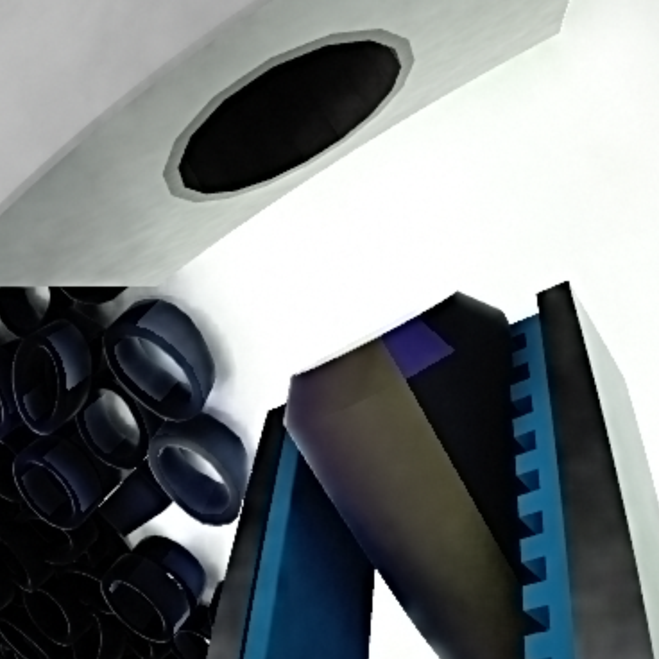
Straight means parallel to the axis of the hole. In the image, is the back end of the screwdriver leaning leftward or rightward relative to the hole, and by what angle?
Leftward, 2°
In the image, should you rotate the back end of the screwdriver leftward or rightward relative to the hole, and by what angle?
Rightward, 2°
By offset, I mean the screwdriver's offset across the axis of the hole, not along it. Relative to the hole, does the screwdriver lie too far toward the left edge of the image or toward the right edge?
It lies too far toward the left edge.
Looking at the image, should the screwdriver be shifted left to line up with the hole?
No
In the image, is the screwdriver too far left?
Yes
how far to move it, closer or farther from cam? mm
farther, 3.9 mm
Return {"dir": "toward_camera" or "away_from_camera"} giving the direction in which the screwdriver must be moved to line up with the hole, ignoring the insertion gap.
{"dir": "away_from_camera"}
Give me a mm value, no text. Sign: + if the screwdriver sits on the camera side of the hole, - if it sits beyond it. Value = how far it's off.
3.9
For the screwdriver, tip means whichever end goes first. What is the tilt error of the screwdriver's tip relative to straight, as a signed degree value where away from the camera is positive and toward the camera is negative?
-5°
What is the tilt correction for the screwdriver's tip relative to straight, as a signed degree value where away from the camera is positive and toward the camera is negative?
+5°
